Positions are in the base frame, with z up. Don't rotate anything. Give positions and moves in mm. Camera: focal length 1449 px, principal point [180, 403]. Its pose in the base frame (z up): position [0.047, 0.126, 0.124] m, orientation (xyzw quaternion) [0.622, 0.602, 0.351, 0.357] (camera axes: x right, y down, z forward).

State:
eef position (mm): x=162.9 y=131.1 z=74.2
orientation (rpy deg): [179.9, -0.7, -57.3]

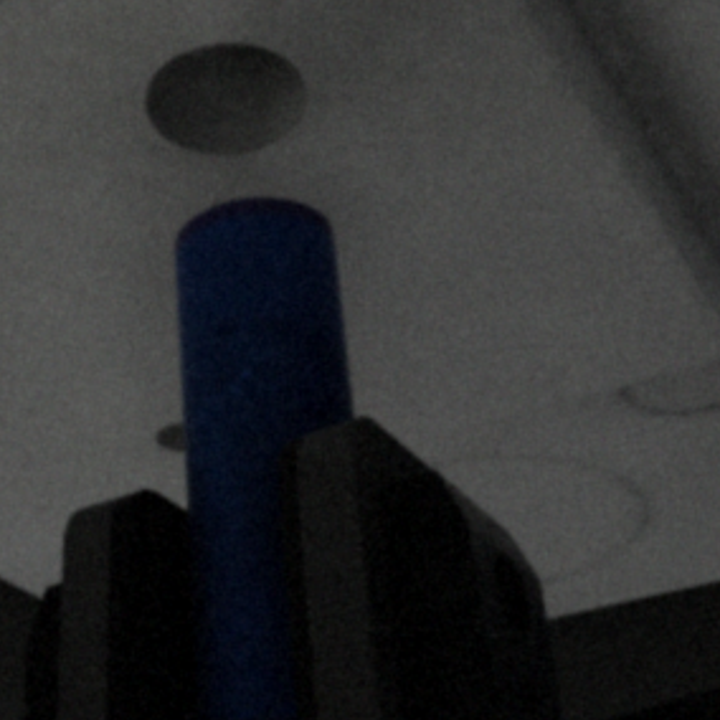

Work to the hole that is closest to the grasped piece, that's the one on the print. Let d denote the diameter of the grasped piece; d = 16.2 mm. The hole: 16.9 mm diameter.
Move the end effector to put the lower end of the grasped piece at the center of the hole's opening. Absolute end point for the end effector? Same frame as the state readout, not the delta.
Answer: x=160.3 y=128.8 z=58.5

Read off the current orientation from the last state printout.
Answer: [179.9, -0.7, -57.3]
